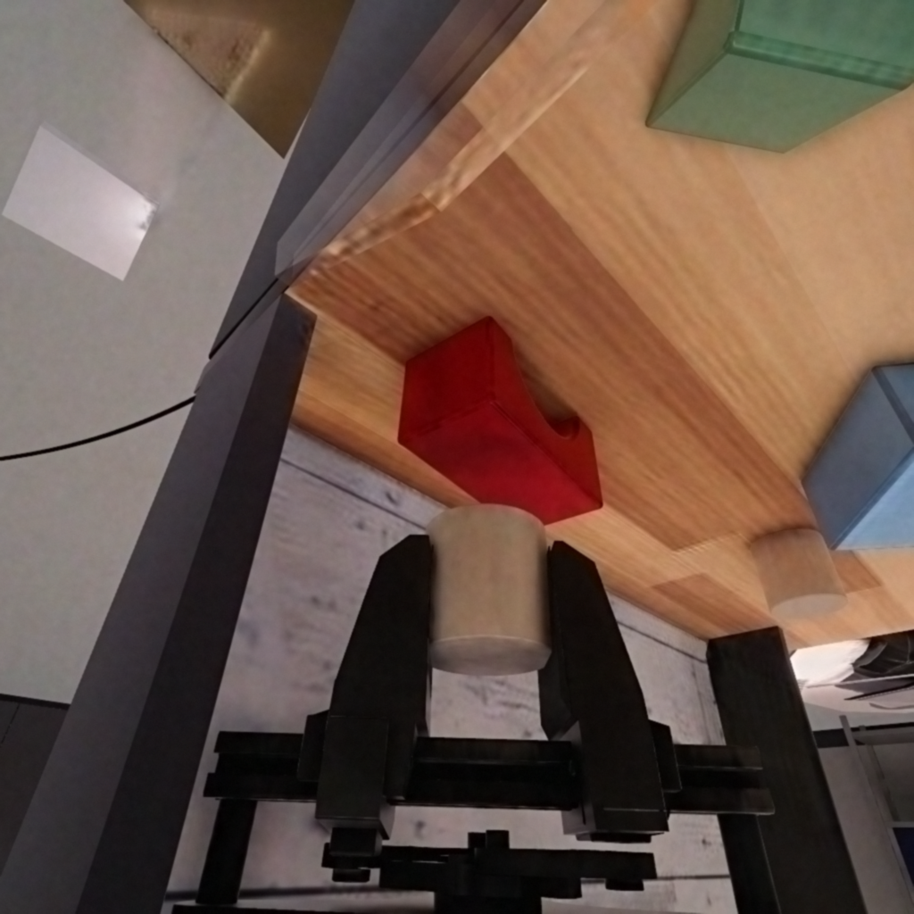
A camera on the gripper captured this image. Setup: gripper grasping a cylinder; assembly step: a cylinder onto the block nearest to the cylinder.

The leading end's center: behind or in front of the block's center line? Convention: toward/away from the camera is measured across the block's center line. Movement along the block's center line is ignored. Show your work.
Leading end at (485, 533), block at (508, 479)
Gap along the axis ≈ 21.2 mm
Pushed straight on, it lands at (484, 460)
Its miss has a component of 19.2 px toward the viewer
Scale that way ≈ 2.1 px/mm
Offset = 19.2 / 2.1 = 9.1 mm
Final answer: in front

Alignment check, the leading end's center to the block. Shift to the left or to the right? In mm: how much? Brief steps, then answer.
Leading end at (485, 533), block at (508, 479)
Gap along the axis ≈ 21.2 mm
Pushed straight on, it lands at (484, 460)
Its miss has a component of 23.2 px to the left
Scale that way ≈ 3.75 px/mm
Offset = 23.2 / 3.75 = 6.2 mm
Final answer: right, 6.2 mm
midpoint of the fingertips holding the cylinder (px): (485, 559)
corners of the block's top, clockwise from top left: (393, 443), (492, 398), (605, 509), (519, 535)
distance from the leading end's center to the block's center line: 11.1 mm
